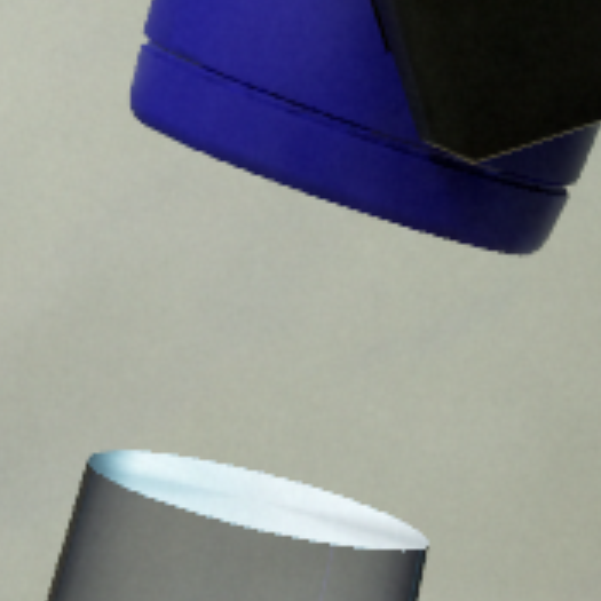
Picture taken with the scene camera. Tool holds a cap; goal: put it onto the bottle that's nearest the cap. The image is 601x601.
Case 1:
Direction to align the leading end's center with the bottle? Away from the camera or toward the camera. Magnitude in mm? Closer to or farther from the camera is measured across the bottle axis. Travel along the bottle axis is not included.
8 mm toward
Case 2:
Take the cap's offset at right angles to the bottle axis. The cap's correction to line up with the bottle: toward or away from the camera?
Toward
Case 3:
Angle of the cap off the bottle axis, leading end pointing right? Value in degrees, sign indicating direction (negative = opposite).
-6
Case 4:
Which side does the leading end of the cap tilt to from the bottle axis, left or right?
left
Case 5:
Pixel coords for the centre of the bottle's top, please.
[258, 498]
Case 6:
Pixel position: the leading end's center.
[331, 183]
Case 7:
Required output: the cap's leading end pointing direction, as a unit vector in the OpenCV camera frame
[-0.32, 0.94, 0.14]
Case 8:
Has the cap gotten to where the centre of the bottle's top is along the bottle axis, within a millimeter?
no
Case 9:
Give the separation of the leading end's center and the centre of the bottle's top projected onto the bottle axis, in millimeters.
20
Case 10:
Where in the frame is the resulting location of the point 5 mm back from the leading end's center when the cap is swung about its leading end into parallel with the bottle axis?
[349, 109]
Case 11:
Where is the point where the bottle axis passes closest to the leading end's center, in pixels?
[332, 194]
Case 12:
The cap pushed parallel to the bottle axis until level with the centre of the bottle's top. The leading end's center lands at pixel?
[259, 479]
